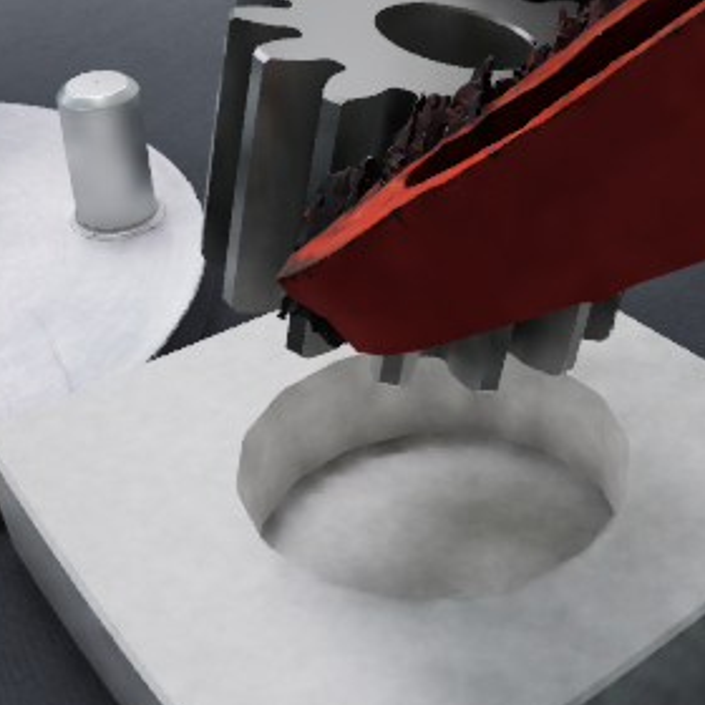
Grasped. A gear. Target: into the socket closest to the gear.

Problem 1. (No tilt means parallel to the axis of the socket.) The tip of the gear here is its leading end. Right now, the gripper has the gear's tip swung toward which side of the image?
Left
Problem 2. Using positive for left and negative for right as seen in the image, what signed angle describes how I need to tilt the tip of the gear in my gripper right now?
-12.7°
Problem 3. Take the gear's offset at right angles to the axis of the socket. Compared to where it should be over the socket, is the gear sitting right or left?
left
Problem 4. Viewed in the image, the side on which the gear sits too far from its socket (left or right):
Left
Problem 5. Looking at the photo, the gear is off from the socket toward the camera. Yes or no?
Yes
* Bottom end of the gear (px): (410, 265)
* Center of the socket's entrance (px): (432, 456)
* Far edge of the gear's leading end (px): (404, 168)
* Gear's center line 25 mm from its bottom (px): (457, 37)
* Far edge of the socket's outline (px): (423, 342)
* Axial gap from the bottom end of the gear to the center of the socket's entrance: 2.79 cm
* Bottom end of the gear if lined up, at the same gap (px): (417, 252)
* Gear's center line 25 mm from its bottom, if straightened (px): (397, 34)
